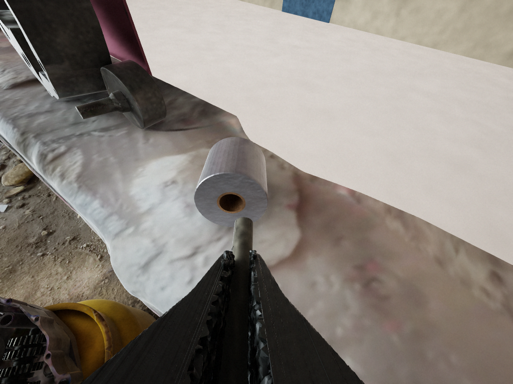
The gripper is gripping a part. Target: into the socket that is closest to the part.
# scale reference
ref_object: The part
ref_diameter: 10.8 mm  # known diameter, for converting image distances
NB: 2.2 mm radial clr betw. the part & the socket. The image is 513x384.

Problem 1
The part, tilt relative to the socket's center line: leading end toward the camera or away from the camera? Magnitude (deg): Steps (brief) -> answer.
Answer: If it were straight, the part would be seen about 48° from end-on
It's seen about 52° from end-on
Its back end leans 52 - 48 = 4° away from the camera, so its leading end points toward the camera
So: toward, 4 degrees
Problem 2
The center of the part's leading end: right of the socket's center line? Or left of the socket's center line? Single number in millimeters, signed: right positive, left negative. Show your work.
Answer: Leading end at [244, 222], socket at [231, 203]
Gap along the axis ≈ 15.3 mm
Pushed straight in, it lands at [245, 204]
Its miss has a component of 13.9 px right
Scale that way ≈ 1.55 px/mm
Offset = 13.9 / 1.55 = 9.0 mm
So: 9.0
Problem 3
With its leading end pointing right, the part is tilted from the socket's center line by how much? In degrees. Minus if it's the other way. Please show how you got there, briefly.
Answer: Leading end at [244, 222]
50 mm back along its center line: [237, 318]
If it were straight, that would be at [238, 315]
The difference has a component of 0.1 px left
At about 2.46 px/mm, that's 0.1 / 2.46 = 0.0 mm
Its back end leans asin(0.0 / 50) = 0° that way
So: 0
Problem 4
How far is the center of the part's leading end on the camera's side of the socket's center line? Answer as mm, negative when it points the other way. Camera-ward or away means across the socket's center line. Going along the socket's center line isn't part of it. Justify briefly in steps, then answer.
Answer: Leading end at [244, 222], socket at [231, 203]
Gap along the axis ≈ 15.3 mm
Pushed straight in, it lands at [245, 204]
Its miss has a component of 0.2 px away from the camera
Scale that way ≈ 1.13 px/mm
Offset = 0.2 / 1.13 = 0.2 mm
So: -0.2
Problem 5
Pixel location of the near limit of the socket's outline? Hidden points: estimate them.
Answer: [231, 194]
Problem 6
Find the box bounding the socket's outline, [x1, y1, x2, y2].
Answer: [219, 194, 243, 211]
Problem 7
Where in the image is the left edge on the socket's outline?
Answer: [219, 202]
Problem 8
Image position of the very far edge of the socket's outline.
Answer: [230, 211]
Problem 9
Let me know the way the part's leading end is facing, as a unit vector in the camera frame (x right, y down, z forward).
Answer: [0.01, -0.69, 0.73]
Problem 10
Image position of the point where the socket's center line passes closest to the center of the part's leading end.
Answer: [228, 220]
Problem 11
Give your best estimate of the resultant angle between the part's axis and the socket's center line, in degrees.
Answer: 4 degrees
